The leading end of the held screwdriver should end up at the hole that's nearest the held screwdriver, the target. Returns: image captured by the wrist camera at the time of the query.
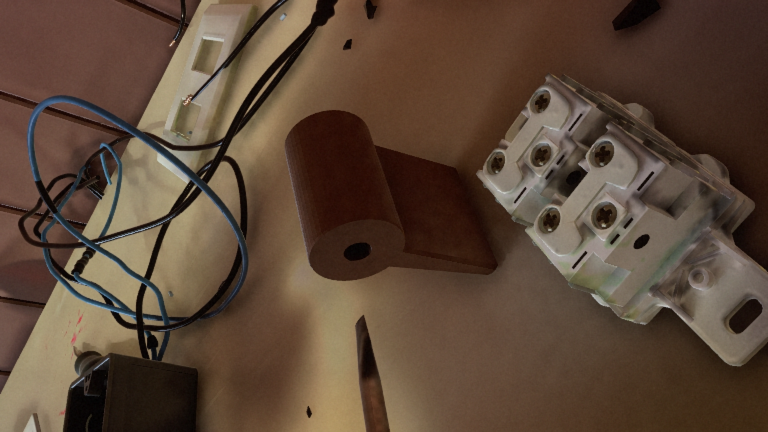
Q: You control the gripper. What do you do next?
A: Tilt the held screwdriver's back end 3° right and 15° away from the camera, pivoting on its leading end. Move the held screwdriver 0.0040 m right and 0.0061 m away from the camera. Then push it straight in.
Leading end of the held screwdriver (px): (359, 320)
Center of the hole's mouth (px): (357, 251)
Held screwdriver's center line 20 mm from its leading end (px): (370, 385)
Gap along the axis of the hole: 0.0241 m
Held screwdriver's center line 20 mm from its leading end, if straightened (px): (379, 396)
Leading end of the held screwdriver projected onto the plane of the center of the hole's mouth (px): (339, 242)
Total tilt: 16°
